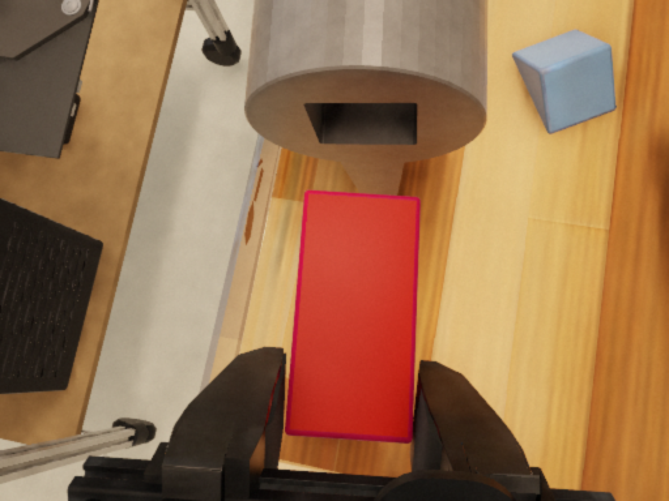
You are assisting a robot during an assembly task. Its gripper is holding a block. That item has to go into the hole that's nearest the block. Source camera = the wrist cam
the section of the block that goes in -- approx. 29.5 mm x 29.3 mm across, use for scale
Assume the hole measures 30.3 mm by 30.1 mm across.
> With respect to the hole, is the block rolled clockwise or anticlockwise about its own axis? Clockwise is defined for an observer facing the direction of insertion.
clockwise
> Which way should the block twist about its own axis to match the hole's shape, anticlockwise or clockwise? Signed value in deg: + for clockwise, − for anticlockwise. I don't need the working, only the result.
-8
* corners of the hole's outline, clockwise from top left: (302, 103), (417, 102), (417, 144), (320, 144)
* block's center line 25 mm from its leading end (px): (354, 299)
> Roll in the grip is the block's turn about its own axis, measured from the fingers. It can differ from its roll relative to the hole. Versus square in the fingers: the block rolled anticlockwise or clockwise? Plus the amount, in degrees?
0°
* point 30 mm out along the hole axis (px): (358, 226)
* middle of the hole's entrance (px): (364, 125)
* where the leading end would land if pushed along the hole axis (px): (364, 121)
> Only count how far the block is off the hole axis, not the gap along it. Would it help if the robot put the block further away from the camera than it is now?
Yes
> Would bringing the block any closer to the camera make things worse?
Yes
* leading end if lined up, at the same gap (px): (359, 211)
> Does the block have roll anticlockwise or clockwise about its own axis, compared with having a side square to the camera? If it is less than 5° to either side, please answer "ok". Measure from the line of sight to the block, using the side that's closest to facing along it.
ok
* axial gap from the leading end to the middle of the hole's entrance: 25.7 mm
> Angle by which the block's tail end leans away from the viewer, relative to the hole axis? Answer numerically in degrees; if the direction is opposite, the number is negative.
-3
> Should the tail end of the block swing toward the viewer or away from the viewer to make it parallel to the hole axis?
away
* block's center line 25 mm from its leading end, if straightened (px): (355, 299)
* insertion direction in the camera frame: [0.06, -0.98, 0.19]
